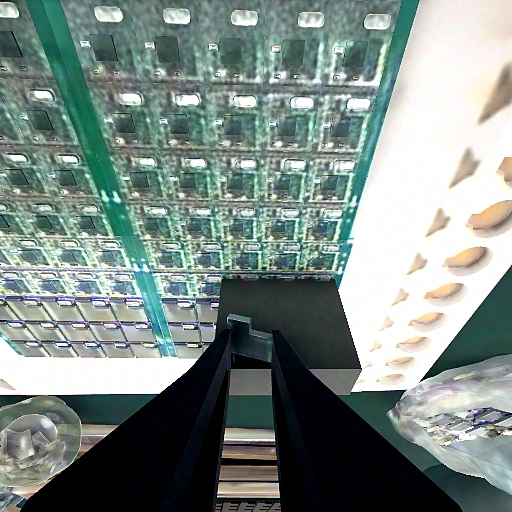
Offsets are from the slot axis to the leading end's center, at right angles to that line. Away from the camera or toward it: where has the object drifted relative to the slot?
Toward it
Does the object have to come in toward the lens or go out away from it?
out
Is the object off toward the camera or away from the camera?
toward the camera
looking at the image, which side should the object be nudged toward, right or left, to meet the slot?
right
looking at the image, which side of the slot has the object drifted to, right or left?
left
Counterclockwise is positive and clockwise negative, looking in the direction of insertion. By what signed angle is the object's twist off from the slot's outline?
-16°
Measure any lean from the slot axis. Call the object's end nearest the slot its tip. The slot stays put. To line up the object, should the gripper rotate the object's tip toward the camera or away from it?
Rotate the tip 8° away from the camera.
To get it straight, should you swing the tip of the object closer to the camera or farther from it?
farther
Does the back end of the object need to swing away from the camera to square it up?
No
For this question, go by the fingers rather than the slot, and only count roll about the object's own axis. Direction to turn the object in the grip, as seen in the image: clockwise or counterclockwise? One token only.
counterclockwise
